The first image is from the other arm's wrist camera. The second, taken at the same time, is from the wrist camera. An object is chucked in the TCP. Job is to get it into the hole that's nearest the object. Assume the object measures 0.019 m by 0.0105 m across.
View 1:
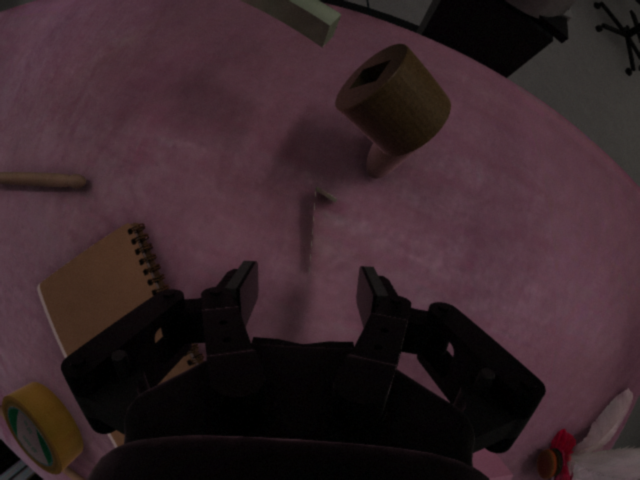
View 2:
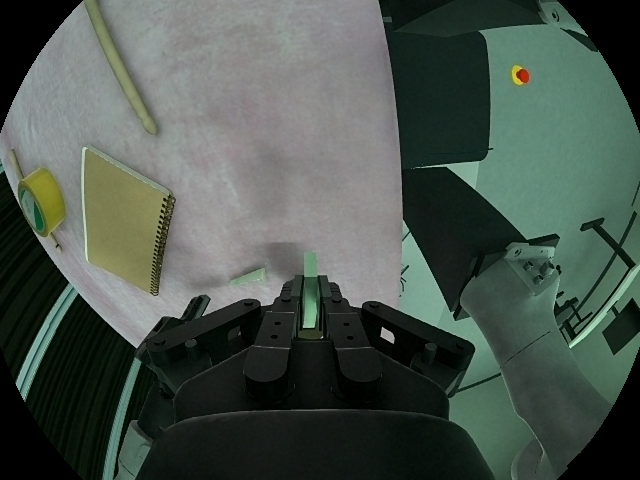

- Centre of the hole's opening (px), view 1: (369, 74)
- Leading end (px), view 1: (331, 31)
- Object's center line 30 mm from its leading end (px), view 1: (279, 2)
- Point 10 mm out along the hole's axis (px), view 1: (355, 61)
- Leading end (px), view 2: (308, 317)
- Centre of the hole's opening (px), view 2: (307, 317)
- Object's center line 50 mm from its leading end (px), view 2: (309, 287)
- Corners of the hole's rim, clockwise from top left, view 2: (299, 305), (314, 305), (315, 329), (299, 329)
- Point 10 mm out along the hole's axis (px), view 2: (306, 316)
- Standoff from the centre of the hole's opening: 29.2 mm
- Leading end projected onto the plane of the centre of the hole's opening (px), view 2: (308, 320)
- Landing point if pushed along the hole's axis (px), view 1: (373, 71)

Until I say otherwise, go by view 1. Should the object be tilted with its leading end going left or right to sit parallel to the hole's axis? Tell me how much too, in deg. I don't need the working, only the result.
Left, 10°

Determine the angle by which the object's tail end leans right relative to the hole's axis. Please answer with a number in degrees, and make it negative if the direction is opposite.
-10

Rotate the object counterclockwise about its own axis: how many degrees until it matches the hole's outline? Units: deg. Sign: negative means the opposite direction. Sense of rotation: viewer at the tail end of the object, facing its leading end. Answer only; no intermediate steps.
-1

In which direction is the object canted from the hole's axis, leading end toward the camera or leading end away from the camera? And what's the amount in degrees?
Toward, 19°

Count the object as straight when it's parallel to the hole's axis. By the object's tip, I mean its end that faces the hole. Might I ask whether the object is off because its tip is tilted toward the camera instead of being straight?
Yes
